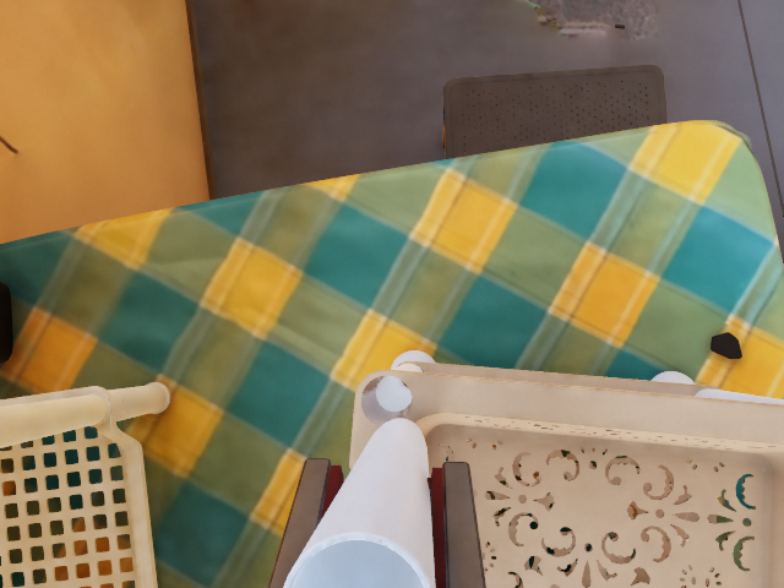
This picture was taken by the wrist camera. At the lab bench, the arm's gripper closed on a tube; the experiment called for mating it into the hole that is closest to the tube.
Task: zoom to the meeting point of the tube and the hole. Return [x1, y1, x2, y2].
[300, 310, 540, 550]
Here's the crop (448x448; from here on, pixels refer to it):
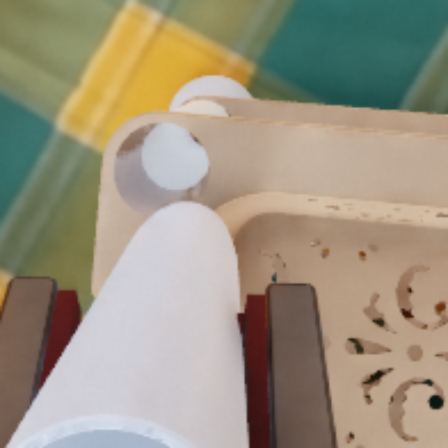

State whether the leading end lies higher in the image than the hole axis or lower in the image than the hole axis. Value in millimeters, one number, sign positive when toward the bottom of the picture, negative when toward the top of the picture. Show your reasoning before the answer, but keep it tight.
Leading end at (186, 247), hole at (161, 171)
Gap along the axis ≈ 2.9 mm
Pushed straight in, it lands at (187, 244)
Its miss has a component of 73.4 px toward the bottom of the picture
Scale that way ≈ 6.01 px/mm
Offset = 73.4 / 6.01 = 12.2 mm
Answer: 12.2

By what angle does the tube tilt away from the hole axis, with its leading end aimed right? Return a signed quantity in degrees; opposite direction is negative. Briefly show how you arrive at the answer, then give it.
Leading end at (186, 247)
50 mm back along its center line: (169, 314)
If it were straight, that would be at (160, 313)
The difference has a component of 9.6 px right
At about 8.18 px/mm, that's 9.6 / 8.18 = 1.2 mm
Its rear end leans asin(1.2 / 50) = 1° that way, so its leading end points left
Answer: -1

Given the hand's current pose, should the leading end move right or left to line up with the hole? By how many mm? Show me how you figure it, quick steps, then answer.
Leading end at (186, 247), hole at (161, 171)
Gap along the axis ≈ 2.9 mm
Pushed straight in, it lands at (187, 244)
Its miss has a component of 25.8 px right
Scale that way ≈ 5.91 px/mm
Offset = 25.8 / 5.91 = 4.4 mm
Answer: 4.4 mm left
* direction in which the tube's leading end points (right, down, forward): [0.05, 0.08, 1.00]
